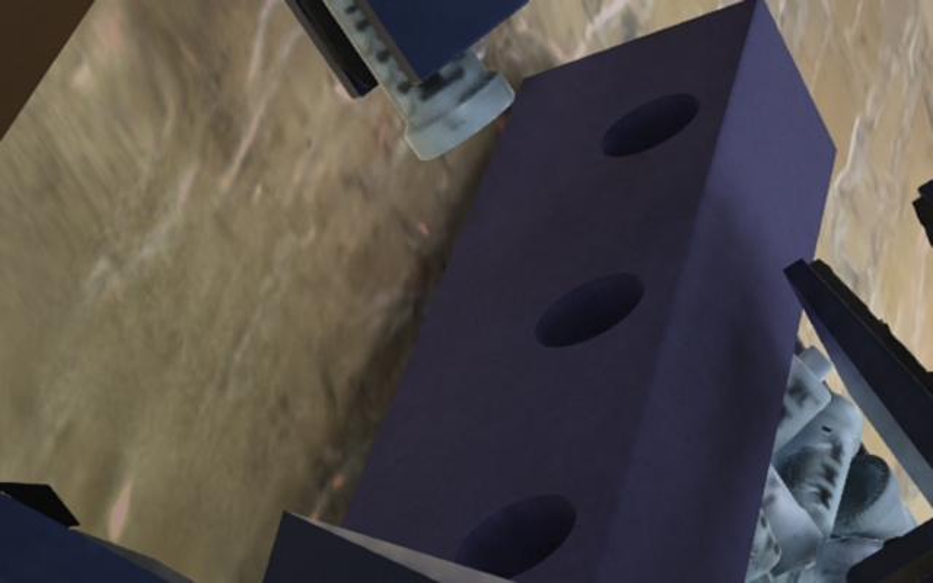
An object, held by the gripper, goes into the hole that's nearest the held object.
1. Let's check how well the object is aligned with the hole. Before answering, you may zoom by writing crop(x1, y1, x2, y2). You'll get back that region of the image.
crop(350, 60, 760, 470)
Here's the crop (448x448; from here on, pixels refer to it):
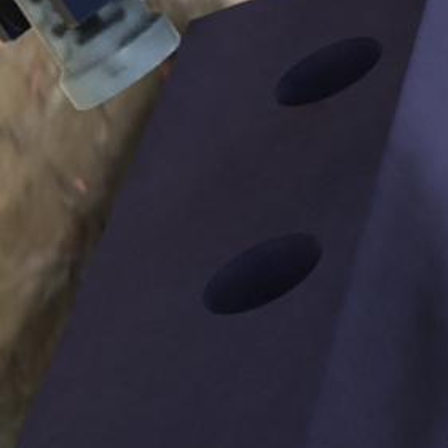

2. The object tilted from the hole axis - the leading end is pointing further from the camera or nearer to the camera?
Nearer

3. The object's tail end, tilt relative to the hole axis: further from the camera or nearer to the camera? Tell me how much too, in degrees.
13° further

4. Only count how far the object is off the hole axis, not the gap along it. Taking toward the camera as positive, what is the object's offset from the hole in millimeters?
-7 mm

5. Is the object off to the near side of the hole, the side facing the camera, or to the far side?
far

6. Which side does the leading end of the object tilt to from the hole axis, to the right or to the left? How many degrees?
6° right

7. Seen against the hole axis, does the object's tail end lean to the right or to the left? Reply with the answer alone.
Left

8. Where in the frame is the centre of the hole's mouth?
(262, 273)

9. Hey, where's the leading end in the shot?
(129, 75)

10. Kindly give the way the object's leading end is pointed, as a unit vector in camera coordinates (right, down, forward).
[0.56, 0.80, 0.18]

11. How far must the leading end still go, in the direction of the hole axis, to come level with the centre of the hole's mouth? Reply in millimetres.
33 mm

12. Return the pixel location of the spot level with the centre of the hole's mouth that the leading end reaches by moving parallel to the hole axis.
(233, 264)
